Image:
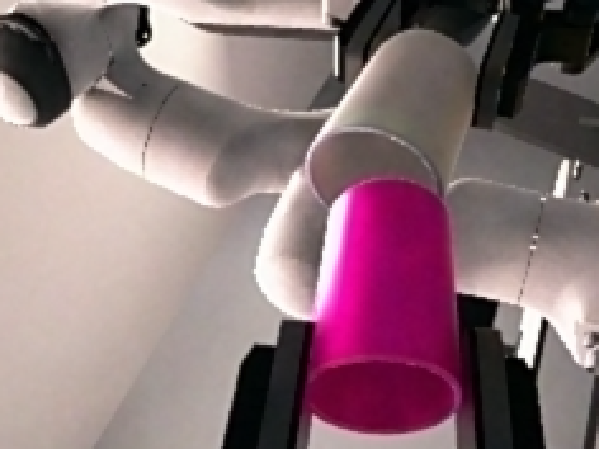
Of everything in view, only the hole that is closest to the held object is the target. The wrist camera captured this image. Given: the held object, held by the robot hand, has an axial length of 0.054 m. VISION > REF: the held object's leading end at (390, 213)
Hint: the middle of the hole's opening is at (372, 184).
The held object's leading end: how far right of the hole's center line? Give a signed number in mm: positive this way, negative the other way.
6.9
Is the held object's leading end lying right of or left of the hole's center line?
right
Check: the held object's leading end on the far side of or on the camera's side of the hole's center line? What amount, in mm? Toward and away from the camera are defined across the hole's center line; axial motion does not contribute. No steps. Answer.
3.1 mm to the far side
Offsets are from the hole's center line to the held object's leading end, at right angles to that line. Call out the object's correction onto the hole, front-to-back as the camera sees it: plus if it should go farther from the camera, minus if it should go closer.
-3.1 mm
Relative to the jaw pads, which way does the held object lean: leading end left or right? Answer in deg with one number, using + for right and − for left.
0
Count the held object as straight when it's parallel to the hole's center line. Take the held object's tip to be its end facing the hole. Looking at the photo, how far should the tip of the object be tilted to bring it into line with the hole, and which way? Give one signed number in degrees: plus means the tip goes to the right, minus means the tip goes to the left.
15°
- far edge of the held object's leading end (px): (375, 248)
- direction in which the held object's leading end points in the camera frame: [0.07, -0.65, 0.75]
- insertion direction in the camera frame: [0.33, -0.61, 0.72]
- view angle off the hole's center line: 46°
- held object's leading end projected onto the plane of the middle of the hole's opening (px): (394, 203)
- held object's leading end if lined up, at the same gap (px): (368, 194)
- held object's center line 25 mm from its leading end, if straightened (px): (358, 288)
